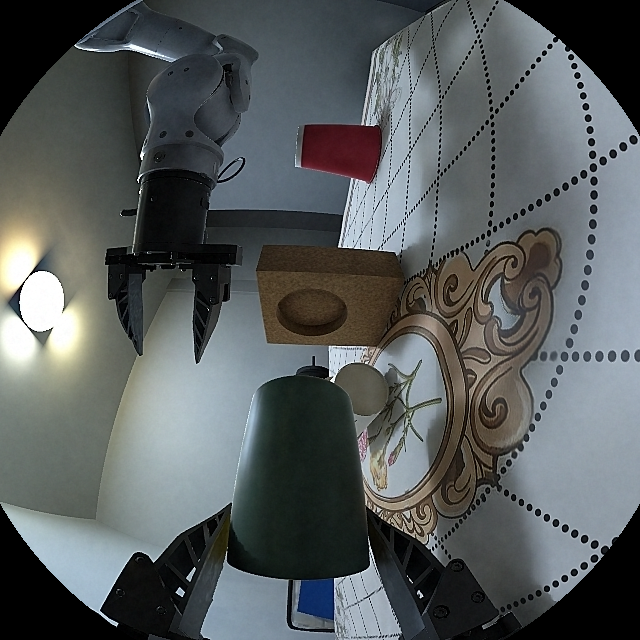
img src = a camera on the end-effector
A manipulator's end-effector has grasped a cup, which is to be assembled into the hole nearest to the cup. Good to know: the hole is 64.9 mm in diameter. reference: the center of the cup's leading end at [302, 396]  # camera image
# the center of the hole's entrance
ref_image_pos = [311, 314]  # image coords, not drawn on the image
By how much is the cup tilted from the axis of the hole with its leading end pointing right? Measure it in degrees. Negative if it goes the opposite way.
0
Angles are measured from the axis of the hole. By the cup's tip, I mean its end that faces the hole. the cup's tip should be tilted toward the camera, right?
yes
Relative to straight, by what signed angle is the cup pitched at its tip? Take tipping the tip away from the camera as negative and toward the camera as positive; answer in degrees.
-5°
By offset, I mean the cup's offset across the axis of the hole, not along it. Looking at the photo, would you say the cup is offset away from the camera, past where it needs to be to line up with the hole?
No
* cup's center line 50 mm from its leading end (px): [299, 471]
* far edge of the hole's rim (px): [310, 336]
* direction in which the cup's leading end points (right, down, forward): [-0.01, -0.70, 0.71]
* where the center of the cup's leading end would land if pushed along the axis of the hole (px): [305, 300]
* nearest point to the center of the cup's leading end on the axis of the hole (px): [310, 406]
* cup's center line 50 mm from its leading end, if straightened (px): [300, 472]
